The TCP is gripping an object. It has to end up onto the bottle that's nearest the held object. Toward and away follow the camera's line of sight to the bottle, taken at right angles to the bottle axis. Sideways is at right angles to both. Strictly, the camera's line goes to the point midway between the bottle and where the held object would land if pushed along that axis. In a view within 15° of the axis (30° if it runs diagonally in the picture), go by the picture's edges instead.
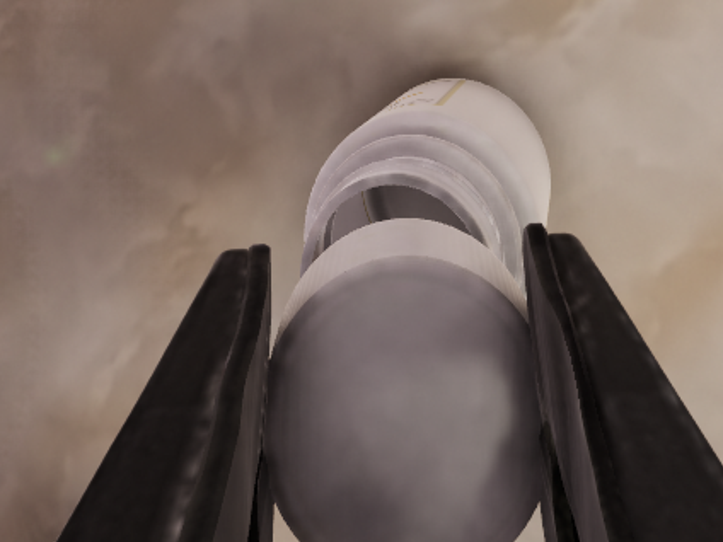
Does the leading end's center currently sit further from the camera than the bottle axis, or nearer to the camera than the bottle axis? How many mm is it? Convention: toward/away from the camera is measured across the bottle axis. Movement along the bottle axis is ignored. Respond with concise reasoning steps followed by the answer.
Leading end at (407, 360), bottle at (395, 282)
Gap along the axis ≈ 10.3 mm
Pushed straight on, it lands at (423, 323)
Its miss has a component of 18.5 px further from the camera
Scale that way ≈ 8.73 px/mm
Offset = 18.5 / 8.73 = 2.1 mm
Final answer: further, 2.1 mm
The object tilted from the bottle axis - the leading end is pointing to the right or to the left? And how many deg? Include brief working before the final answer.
Leading end at (407, 360)
10 mm back along its center line: (407, 407)
If it were straight, that would be at (388, 405)
The difference has a component of 18.6 px to the right
At about 10.86 px/mm, that's 18.6 / 10.86 = 1.7 mm
Its rear end leans asin(1.7 / 10) = 10° that way, so its leading end points to the left
Final answer: left, 10°
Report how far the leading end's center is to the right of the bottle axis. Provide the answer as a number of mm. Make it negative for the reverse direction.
5.0
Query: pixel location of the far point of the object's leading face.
(343, 496)
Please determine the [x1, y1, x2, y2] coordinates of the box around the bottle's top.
[298, 174, 493, 395]
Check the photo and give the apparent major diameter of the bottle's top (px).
223 px
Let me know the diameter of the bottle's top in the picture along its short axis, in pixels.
194 px
